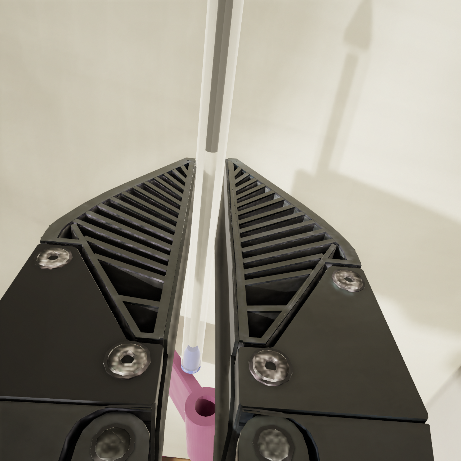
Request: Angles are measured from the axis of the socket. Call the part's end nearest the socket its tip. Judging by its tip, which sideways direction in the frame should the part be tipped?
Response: Right

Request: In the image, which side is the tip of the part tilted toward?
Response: Left

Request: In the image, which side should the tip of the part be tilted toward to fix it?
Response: Right

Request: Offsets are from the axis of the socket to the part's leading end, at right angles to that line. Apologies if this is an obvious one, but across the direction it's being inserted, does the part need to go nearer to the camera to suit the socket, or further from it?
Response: nearer

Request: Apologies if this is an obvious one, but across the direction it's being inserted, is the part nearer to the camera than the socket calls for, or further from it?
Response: further

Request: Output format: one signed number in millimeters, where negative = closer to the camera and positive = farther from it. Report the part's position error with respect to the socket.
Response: 7.5

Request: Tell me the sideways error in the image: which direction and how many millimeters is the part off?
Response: Left, 5.6 mm

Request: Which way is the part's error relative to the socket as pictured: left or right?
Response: Left
